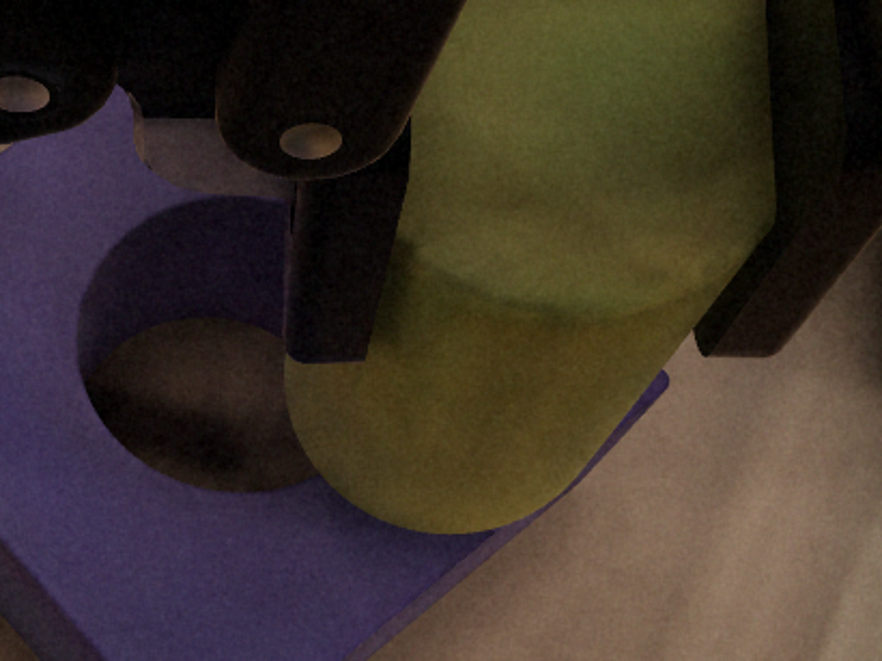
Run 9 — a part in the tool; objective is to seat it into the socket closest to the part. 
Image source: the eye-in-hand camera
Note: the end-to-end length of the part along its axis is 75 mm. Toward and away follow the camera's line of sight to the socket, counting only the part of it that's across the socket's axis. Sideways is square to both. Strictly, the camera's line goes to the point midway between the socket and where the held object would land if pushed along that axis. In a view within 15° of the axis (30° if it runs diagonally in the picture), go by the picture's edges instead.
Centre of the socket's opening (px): (237, 339)
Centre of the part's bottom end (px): (446, 377)
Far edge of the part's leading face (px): (504, 233)
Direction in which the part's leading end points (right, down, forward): [0.05, 0.17, 0.98]
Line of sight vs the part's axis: 19 degrees
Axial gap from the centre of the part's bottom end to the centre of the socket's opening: 5.0 mm
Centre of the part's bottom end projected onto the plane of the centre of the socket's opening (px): (437, 393)

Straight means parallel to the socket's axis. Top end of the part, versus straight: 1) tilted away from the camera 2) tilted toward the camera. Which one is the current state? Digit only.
2

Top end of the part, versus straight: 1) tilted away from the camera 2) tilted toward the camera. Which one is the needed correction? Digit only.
1

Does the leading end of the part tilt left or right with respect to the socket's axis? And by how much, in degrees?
Right, 3 degrees

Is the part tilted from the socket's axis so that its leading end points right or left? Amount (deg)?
Right, 3 degrees
